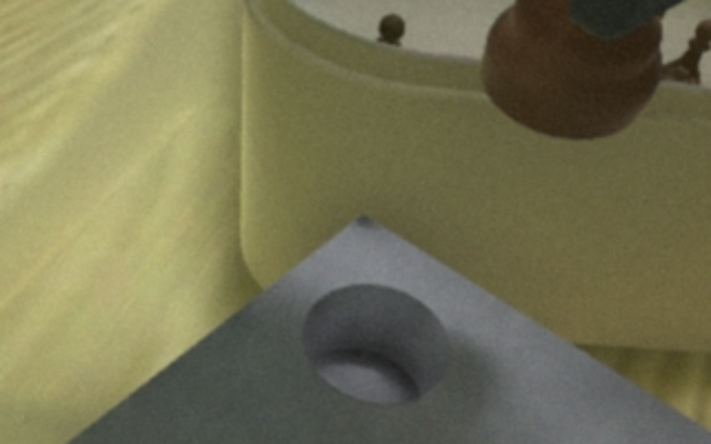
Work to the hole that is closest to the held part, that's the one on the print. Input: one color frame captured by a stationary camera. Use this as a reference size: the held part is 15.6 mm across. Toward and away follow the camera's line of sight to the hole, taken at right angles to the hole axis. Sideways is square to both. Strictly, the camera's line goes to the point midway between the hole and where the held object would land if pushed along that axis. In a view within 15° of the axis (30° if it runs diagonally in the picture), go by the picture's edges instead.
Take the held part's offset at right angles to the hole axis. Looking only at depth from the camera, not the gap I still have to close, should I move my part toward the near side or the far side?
Toward the near side.
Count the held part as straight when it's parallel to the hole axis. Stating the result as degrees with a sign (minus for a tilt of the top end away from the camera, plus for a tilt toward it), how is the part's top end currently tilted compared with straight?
+8°
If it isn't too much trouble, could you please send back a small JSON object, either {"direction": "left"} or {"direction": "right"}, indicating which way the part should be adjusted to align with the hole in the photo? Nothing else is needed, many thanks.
{"direction": "left"}
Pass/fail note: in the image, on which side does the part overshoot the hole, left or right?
Right
